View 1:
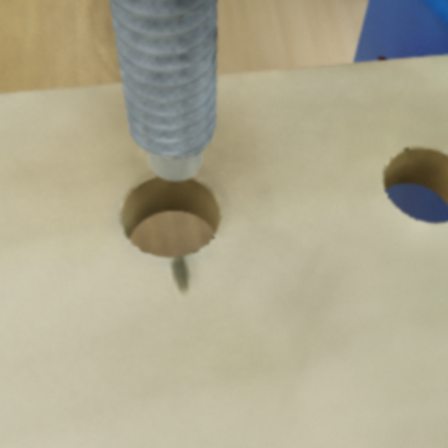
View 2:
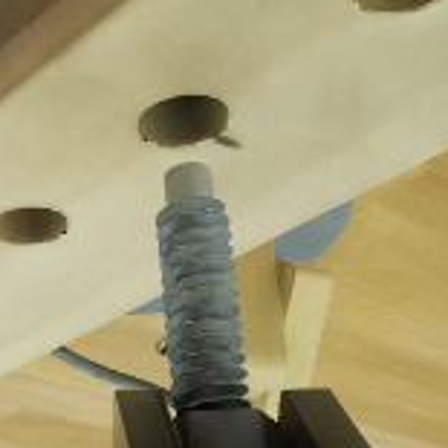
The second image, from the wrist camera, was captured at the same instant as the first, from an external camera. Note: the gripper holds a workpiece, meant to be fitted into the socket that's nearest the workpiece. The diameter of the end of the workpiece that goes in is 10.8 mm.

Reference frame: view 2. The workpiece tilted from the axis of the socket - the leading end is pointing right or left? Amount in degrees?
0 degrees
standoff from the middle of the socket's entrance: 10 mm
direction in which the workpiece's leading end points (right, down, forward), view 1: [-0.10, 0.47, 0.88]
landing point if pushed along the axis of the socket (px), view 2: (181, 114)
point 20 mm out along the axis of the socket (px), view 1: (164, 126)
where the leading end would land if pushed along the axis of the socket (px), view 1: (178, 202)
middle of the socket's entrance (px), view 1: (171, 214)
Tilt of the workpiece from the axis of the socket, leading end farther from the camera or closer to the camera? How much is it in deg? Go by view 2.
closer, 1 degree
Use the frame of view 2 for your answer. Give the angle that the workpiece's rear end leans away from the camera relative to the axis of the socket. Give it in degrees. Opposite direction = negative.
1
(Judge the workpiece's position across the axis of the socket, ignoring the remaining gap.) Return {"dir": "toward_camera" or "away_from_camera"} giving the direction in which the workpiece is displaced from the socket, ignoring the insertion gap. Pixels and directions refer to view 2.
{"dir": "toward_camera"}
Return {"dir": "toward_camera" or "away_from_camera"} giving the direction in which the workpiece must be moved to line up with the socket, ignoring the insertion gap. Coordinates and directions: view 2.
{"dir": "away_from_camera"}
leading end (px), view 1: (175, 161)
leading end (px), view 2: (187, 172)
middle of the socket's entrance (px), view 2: (183, 122)
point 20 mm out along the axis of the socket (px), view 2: (195, 236)
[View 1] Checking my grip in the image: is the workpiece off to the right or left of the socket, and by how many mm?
Right, 1 mm
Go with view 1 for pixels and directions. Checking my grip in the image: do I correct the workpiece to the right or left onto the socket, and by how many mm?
Left, 1 mm
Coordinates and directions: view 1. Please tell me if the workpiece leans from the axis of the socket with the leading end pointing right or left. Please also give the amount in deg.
right, 1 degree
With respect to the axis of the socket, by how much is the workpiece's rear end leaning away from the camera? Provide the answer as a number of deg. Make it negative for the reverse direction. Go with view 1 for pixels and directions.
-1
